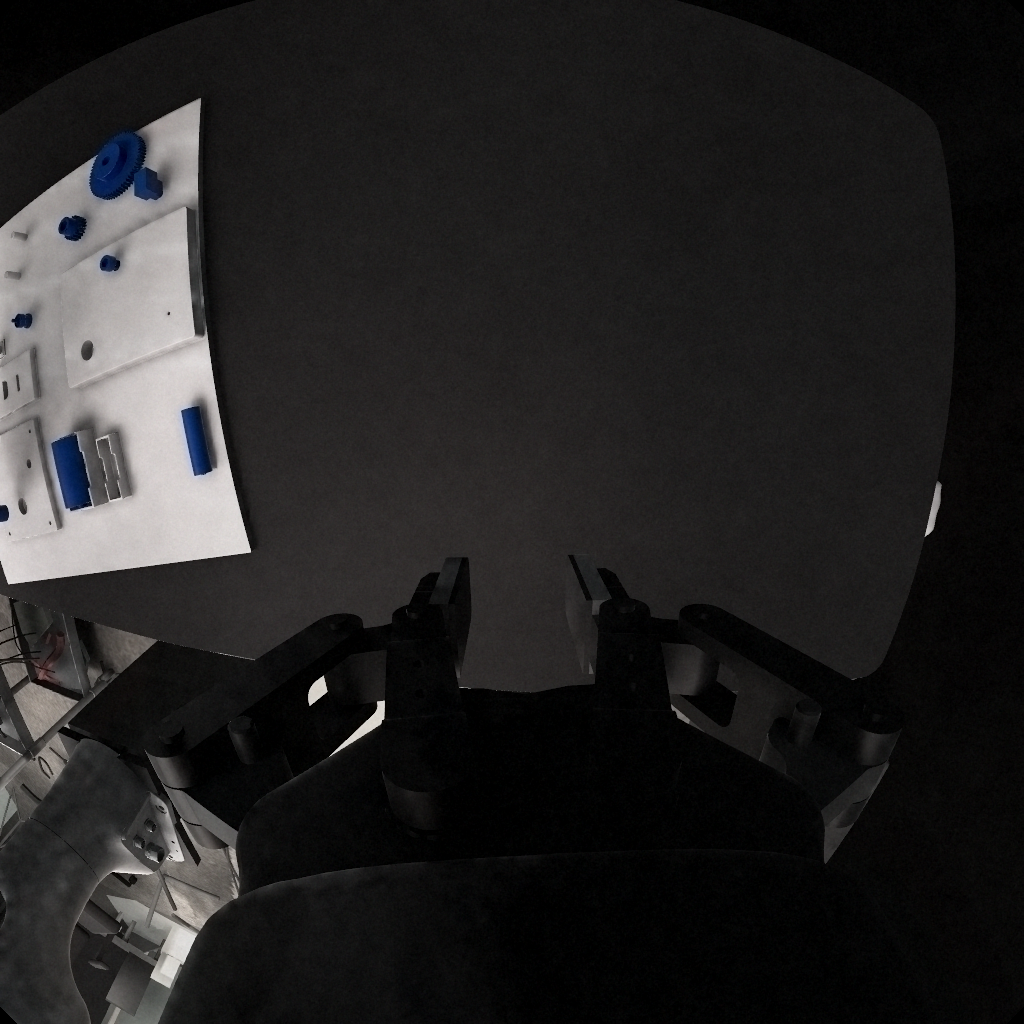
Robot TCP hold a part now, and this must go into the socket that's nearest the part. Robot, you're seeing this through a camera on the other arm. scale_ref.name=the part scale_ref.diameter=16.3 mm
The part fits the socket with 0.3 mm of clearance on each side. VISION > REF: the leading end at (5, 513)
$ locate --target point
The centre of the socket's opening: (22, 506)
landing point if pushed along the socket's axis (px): (17, 508)
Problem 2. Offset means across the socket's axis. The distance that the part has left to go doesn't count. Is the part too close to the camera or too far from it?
Too far
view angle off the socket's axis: 57°
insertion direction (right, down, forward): [-0.02, -0.26, 0.96]
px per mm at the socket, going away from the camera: 0.5
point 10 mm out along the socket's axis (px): (15, 508)
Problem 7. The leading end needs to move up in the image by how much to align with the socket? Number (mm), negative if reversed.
0.2
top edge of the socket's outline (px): (20, 498)
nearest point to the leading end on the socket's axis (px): (10, 511)
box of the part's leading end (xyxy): [2, 504, 9, 521]
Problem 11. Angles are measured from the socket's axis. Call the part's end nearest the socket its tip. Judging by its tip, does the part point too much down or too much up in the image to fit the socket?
down
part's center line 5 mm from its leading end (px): (2, 513)
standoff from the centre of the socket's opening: 17.7 mm
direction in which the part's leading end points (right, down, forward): [-0.01, -0.11, 0.99]
